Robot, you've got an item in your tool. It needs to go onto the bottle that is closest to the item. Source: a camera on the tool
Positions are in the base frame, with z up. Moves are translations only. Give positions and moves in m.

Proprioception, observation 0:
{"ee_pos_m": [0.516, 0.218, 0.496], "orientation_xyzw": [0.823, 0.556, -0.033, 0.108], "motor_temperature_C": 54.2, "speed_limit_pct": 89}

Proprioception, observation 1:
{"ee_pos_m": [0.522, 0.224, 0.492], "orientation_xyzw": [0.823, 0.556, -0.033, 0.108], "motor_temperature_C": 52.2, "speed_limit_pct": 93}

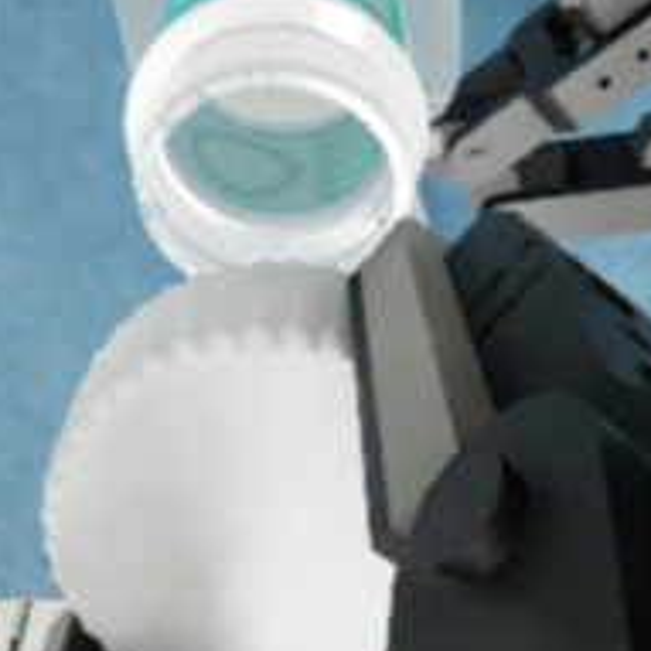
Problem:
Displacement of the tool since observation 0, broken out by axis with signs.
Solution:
[0.006, 0.006, -0.004]

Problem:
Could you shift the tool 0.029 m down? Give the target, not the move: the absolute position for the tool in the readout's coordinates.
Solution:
[0.522, 0.224, 0.463]

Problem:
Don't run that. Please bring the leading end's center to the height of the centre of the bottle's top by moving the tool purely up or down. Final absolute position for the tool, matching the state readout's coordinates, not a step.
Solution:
[0.522, 0.224, 0.462]
